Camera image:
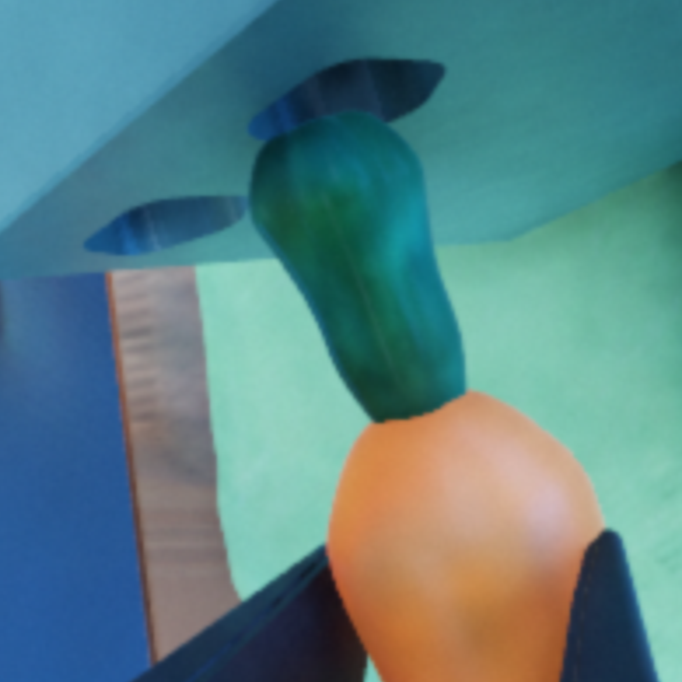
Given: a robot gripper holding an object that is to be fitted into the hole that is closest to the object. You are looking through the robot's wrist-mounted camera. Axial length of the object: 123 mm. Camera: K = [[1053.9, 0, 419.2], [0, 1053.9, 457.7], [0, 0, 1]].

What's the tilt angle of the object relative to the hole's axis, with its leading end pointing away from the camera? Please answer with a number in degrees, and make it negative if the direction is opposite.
-12

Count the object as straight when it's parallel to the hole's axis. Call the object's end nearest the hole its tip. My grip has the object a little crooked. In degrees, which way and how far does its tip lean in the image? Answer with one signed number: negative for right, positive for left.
3°

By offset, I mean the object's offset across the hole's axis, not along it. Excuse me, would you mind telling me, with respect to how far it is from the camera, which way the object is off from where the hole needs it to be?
Too near the camera

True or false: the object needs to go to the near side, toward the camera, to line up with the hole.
False

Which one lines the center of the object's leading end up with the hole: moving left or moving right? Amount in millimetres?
4.3 mm right

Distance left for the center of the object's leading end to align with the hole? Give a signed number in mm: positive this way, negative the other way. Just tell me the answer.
-4.3

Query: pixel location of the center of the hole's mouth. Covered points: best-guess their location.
(348, 103)

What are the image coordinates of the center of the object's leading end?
(309, 123)

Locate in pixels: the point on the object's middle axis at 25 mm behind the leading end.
(398, 361)

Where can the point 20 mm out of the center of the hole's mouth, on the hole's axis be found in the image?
(407, 293)

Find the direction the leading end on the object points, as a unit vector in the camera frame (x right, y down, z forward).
[-0.34, -0.92, -0.20]

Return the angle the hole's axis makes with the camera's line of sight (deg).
71

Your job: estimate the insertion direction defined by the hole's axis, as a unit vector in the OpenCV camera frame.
[-0.30, -0.96, 0.00]

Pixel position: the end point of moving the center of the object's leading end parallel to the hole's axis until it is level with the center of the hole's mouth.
(304, 107)

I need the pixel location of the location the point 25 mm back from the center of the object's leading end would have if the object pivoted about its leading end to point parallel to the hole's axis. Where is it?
(384, 367)

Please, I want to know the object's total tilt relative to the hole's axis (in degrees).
12
